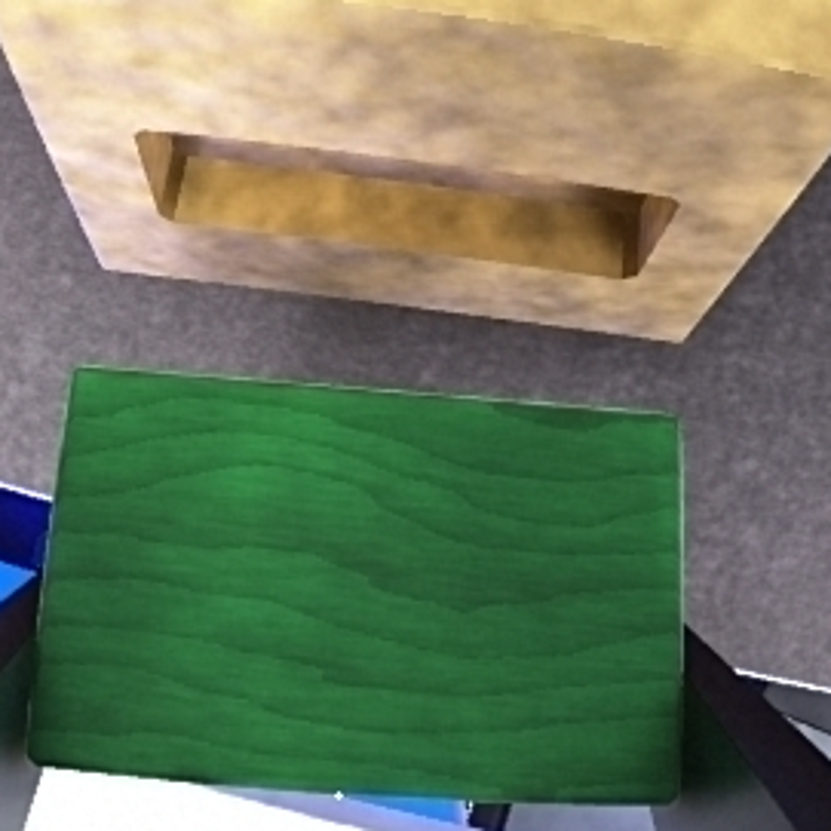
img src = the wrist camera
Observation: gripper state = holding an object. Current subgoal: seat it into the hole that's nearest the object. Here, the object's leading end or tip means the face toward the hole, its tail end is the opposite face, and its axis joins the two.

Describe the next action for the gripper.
Swing the object's tail end 3.3° to the left and 2.2° further from the camera, pivoting on its leading end. Shift the object 9.2 mm further from the camera. Then push it straight in.
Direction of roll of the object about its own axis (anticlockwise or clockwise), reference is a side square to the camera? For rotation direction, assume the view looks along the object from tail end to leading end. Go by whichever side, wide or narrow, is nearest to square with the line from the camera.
Clockwise
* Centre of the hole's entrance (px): [401, 207]
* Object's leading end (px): [373, 420]
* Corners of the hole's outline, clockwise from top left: [131, 128], [683, 199], [634, 281], [160, 220]
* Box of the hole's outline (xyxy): [131, 128, 683, 281]
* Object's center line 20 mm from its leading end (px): [363, 578]
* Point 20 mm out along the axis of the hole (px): [384, 339]
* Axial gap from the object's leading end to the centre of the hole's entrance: 34.0 mm
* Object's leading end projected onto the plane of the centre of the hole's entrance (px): [405, 178]
